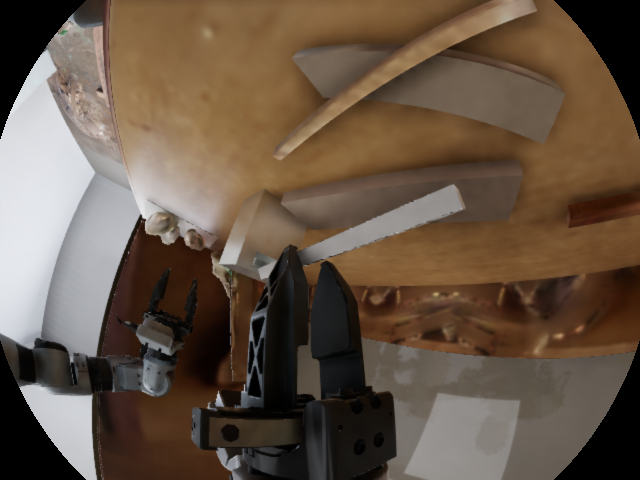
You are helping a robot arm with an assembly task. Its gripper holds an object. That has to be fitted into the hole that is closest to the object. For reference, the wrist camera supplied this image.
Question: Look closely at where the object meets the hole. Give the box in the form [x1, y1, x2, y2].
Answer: [240, 230, 360, 350]
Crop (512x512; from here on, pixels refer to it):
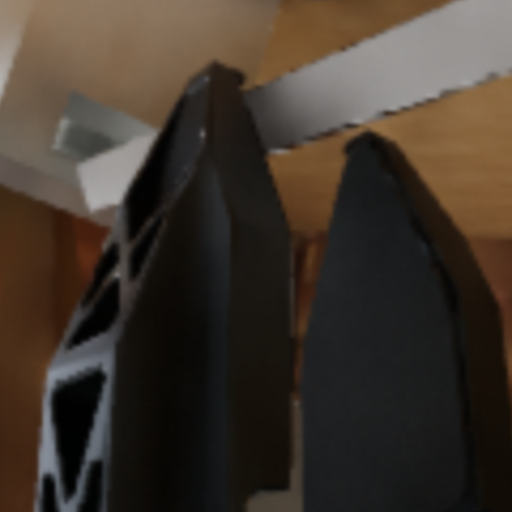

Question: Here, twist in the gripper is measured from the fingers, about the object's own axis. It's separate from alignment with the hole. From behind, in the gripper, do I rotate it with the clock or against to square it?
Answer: with

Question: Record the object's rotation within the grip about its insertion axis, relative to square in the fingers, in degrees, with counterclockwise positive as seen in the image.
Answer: +31°

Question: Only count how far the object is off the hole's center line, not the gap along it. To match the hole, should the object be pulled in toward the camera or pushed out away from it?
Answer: Pulled in

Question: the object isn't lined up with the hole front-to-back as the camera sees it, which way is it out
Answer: back, away from the camera

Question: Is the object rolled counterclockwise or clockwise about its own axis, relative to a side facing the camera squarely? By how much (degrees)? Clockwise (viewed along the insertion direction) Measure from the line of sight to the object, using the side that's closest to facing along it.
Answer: clockwise, 4°

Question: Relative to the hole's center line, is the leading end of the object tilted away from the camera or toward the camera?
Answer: away

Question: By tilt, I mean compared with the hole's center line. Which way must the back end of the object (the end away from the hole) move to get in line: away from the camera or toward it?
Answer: Away from the camera

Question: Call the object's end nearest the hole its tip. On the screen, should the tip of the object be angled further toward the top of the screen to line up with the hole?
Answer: Yes

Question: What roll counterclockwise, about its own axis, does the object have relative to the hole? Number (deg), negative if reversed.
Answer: 33
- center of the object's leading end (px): (133, 174)
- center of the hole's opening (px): (117, 143)
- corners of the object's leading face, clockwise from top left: (74, 165), (175, 139), (189, 183), (88, 212)
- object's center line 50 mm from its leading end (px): (322, 104)
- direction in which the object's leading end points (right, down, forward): [-0.63, 0.28, 0.72]
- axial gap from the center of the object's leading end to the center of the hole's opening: 1.8 mm
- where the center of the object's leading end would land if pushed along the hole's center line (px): (127, 174)
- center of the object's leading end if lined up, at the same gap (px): (123, 143)
